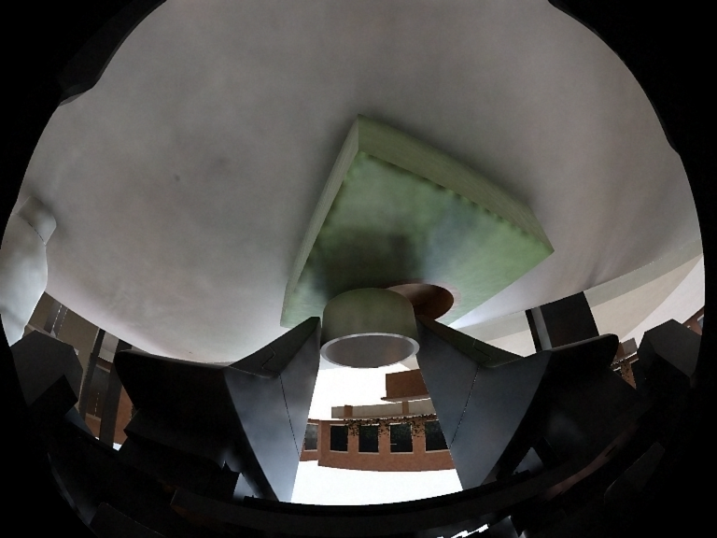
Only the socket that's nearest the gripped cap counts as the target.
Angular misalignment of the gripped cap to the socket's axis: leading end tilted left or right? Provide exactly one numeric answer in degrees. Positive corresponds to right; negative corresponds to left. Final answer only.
-1

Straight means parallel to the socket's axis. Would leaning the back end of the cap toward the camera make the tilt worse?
Yes

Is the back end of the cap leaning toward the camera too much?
Yes

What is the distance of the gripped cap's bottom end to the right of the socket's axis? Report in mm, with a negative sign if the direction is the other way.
-16.9

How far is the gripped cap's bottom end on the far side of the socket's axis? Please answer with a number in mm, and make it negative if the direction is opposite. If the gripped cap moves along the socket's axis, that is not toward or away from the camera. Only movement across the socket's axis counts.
-3.3
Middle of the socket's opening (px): [407, 309]
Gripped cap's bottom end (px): [368, 311]
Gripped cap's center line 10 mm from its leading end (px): [369, 332]
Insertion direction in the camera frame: [0.00, -0.81, 0.58]
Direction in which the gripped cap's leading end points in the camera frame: [-0.01, -0.78, 0.63]
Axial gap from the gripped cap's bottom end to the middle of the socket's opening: 1.1 mm
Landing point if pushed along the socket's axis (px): [368, 308]
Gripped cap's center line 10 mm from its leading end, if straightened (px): [368, 333]
